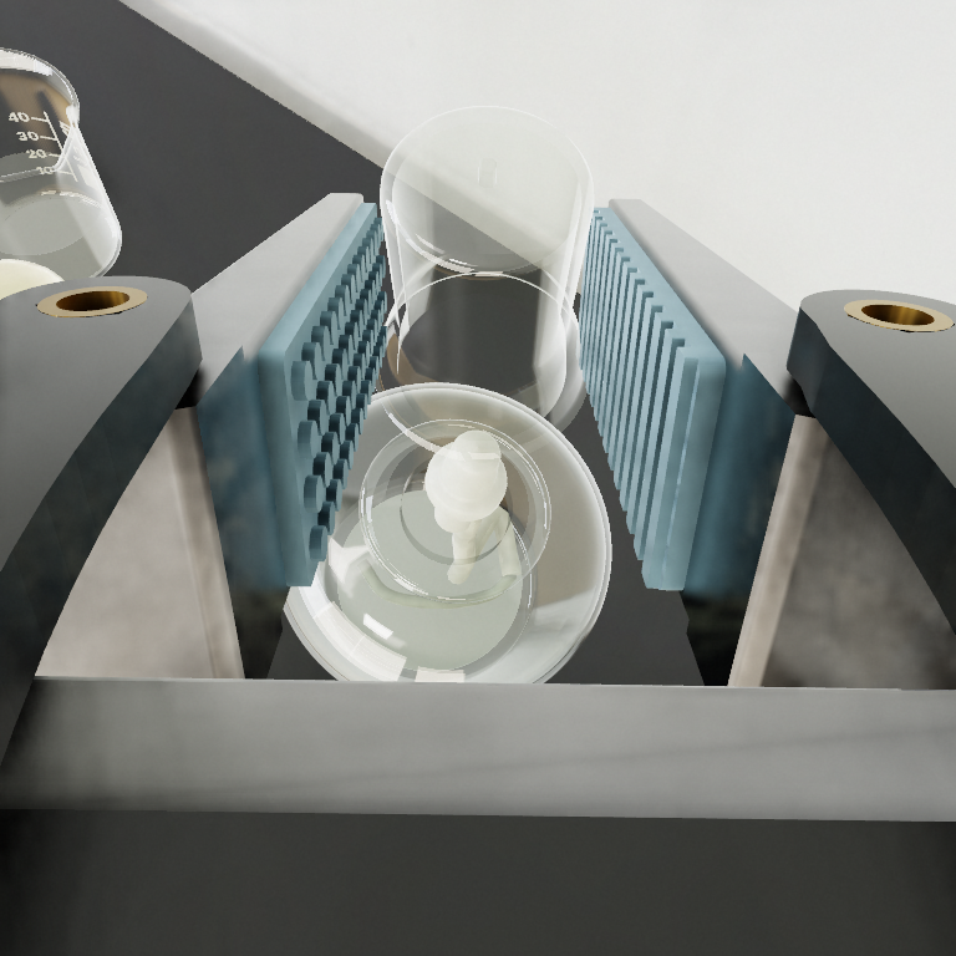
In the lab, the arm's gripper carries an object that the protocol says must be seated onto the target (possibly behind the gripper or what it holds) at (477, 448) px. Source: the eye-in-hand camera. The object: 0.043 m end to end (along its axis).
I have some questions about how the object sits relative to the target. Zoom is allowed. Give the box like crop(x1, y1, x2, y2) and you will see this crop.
crop(330, 250, 620, 540)
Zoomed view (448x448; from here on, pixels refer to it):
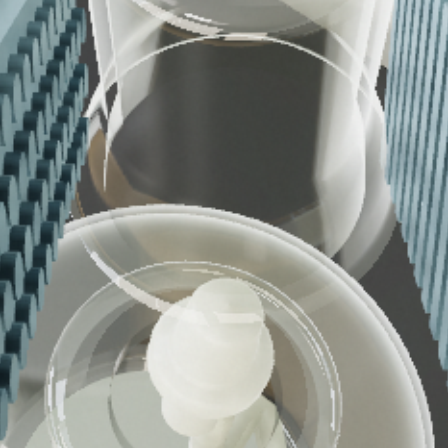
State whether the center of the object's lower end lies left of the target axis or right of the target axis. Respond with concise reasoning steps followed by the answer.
Bottom at (234, 176), target at (228, 306)
Gap along the axis ≈ 33.1 mm
Pushed straight on, it lands at (196, 304)
Its miss has a component of 31.1 px left
Scale that way ≈ 7.72 px/mm
Offset = 31.1 / 7.72 = 4.0 mm
=> Left
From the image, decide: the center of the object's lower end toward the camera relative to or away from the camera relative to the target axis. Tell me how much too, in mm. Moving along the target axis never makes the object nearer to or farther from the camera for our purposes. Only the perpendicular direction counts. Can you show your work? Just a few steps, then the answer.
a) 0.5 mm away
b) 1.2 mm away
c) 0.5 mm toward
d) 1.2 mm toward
Bottom at (234, 176), target at (228, 306)
Gap along the axis ≈ 33.1 mm
Pushed straight on, it lands at (196, 304)
Its miss has a component of 8.4 px toward the camera
Scale that way ≈ 6.99 px/mm
Offset = 8.4 / 6.99 = 1.2 mm
=> d
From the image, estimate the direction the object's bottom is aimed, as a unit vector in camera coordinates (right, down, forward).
[-0.01, 0.37, 0.93]
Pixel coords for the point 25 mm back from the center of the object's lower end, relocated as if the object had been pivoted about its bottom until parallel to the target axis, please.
(279, 27)
